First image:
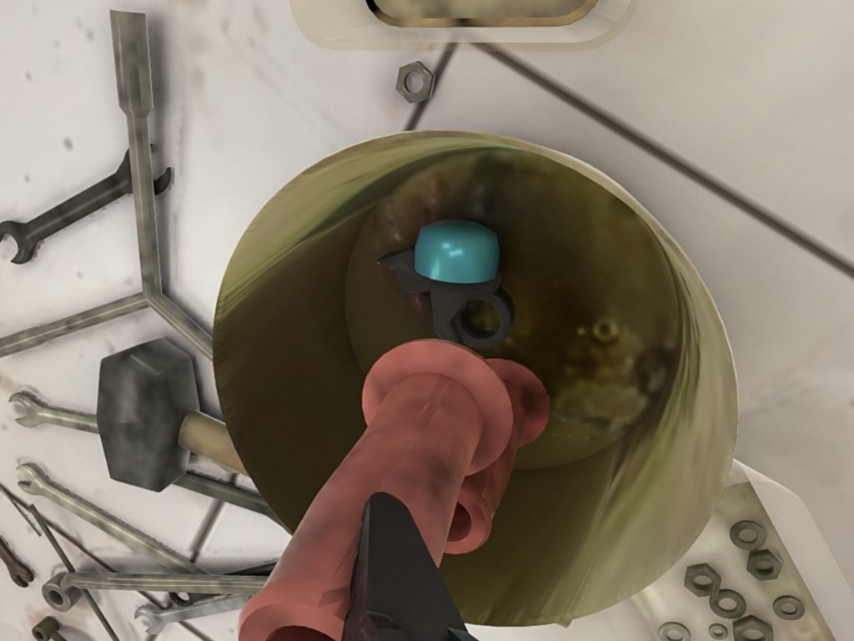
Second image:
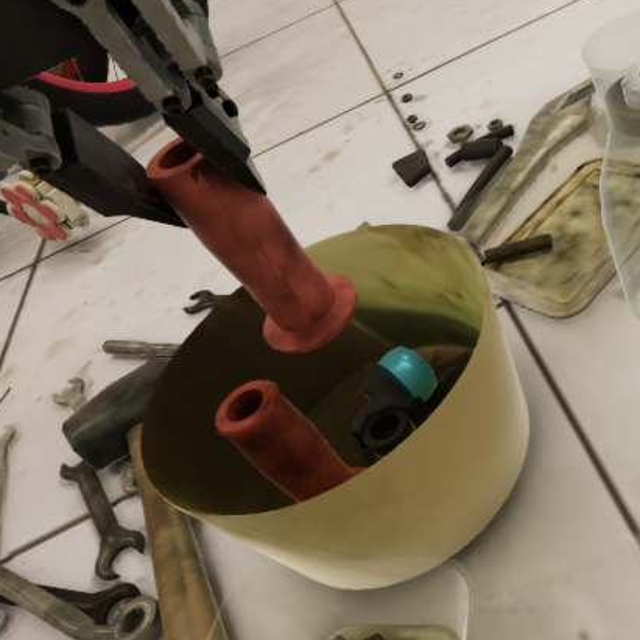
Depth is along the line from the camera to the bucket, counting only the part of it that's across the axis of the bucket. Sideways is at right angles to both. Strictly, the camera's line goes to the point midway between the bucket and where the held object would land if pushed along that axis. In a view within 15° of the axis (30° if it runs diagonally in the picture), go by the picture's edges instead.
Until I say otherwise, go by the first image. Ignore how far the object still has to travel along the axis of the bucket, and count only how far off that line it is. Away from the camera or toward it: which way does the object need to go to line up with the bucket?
away
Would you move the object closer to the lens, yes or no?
No
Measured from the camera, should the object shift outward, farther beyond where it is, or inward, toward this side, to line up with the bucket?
Outward
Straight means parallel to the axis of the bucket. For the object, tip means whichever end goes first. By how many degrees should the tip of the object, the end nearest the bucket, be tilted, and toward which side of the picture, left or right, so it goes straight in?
4° to the right
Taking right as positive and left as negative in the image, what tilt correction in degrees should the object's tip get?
4°
